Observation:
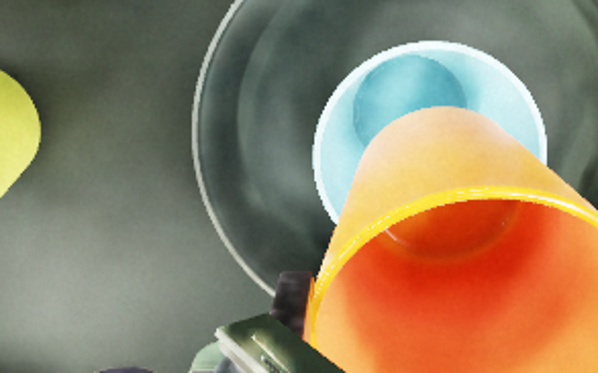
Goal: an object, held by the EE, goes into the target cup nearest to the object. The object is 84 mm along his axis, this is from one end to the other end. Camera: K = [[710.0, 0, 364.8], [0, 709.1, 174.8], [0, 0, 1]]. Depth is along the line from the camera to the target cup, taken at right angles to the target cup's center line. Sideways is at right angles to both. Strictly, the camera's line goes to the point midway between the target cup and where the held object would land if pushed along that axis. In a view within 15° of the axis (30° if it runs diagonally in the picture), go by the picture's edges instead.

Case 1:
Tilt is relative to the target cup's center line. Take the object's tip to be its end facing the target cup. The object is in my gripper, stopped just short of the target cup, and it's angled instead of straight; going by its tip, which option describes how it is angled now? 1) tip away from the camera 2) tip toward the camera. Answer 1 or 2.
2

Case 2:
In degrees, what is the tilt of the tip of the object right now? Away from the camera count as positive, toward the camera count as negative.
-7°

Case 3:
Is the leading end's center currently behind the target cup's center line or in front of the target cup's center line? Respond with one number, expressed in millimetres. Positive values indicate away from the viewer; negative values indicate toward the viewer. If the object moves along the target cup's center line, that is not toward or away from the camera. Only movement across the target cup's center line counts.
6.3

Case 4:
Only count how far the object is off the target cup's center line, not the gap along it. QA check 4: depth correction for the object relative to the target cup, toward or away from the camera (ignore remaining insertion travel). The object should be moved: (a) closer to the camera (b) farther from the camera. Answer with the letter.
a
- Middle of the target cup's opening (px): (430, 160)
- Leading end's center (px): (440, 184)
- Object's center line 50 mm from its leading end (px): (460, 266)
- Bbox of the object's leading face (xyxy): [355, 105, 523, 256]
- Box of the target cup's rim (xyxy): [320, 49, 539, 261]
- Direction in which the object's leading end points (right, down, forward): [-0.01, -0.42, 0.91]
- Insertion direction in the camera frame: [-0.03, -0.28, 0.96]
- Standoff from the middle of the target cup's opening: 8.1 mm
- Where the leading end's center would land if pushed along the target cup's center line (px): (436, 177)
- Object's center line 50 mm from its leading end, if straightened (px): (464, 242)
